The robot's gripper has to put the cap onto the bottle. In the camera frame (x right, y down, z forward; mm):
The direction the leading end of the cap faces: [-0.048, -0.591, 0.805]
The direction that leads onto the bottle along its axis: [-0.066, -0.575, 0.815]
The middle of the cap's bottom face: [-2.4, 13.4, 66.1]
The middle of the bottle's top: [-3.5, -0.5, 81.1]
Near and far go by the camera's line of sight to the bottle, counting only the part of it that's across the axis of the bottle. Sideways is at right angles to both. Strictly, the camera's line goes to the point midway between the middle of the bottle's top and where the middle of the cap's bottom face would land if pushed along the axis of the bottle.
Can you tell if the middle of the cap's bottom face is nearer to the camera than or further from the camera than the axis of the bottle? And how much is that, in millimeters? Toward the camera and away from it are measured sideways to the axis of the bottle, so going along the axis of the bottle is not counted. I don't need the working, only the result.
further, 2.7 mm
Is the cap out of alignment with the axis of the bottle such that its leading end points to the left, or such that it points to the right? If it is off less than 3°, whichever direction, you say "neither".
neither
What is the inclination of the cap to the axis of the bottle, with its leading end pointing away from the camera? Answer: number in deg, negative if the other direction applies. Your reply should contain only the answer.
-1
